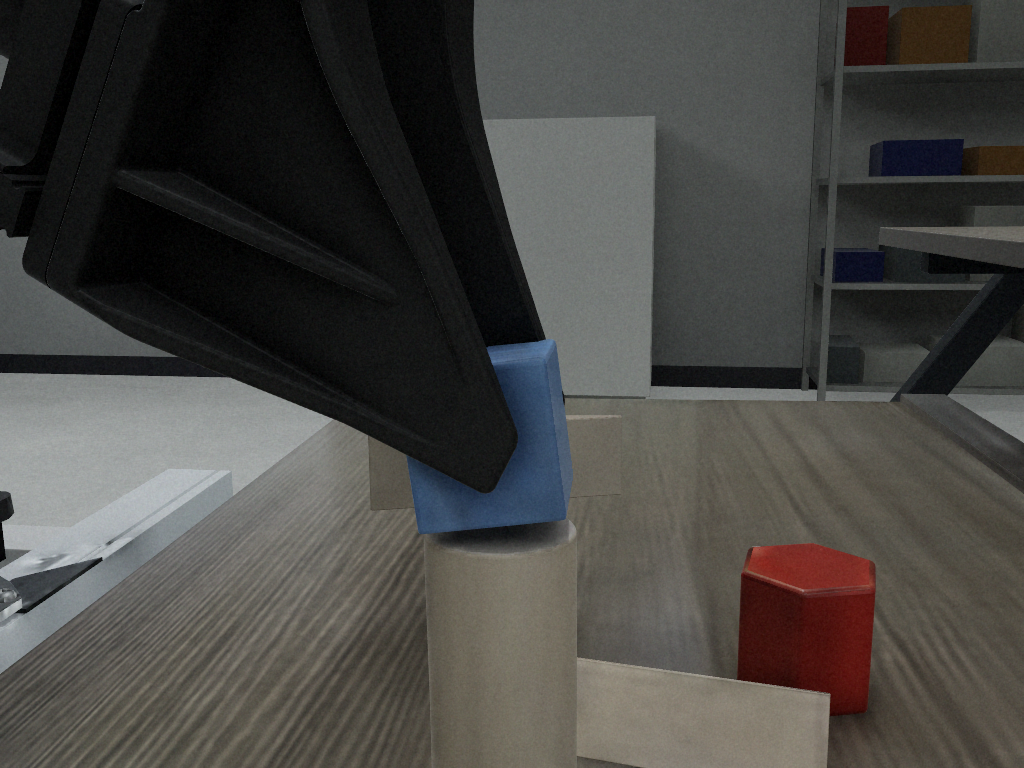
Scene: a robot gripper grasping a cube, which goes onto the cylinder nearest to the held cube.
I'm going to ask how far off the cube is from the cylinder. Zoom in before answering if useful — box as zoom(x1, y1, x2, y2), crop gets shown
zoom(390, 370, 680, 660)
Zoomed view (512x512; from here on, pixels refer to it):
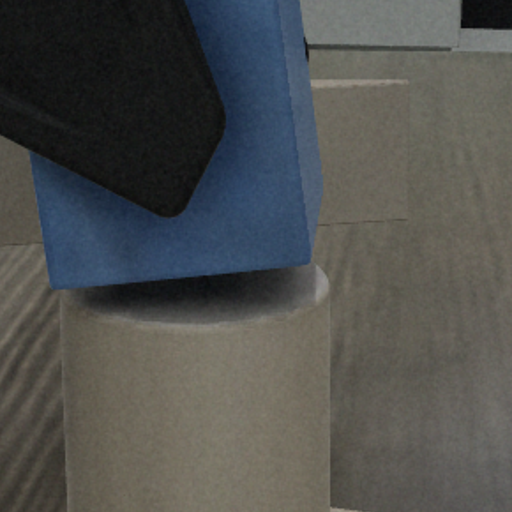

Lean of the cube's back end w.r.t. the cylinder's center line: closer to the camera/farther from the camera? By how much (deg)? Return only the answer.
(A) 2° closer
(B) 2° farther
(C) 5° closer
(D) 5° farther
B

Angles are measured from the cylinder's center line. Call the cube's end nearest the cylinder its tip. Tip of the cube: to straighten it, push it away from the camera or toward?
Away

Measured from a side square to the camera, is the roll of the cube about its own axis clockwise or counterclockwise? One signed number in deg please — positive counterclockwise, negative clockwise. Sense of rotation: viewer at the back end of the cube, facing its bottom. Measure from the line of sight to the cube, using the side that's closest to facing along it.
-9

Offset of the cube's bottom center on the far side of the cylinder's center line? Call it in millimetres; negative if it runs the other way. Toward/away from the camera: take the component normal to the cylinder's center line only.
0.7

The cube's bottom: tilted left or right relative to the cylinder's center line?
right
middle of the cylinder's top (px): [195, 275]
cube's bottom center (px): [196, 237]
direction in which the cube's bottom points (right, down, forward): [0.13, 0.98, 0.15]
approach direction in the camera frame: [0.01, 0.98, 0.19]
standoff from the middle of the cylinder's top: 4.1 mm
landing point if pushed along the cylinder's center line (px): [196, 273]
